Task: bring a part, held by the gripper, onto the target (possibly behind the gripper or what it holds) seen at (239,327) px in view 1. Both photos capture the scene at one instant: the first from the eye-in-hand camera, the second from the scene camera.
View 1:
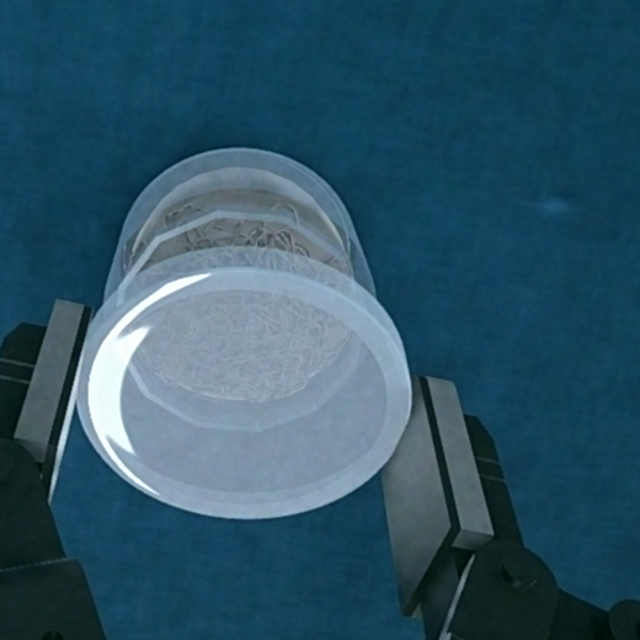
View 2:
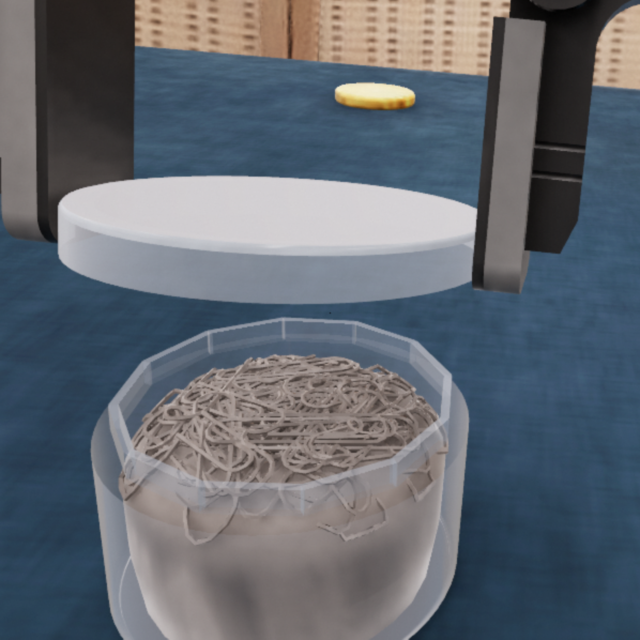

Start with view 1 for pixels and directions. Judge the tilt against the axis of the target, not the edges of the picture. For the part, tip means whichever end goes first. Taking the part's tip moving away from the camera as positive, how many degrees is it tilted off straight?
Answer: -9°
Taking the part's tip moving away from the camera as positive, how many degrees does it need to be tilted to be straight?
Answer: 9°
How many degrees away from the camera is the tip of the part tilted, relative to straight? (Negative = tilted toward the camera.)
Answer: -9°
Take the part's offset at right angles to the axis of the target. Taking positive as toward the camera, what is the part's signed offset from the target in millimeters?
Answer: +3 mm
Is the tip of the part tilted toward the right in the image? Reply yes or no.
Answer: yes
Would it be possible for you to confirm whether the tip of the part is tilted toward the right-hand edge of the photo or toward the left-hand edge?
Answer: It is tilted toward the right-hand edge.
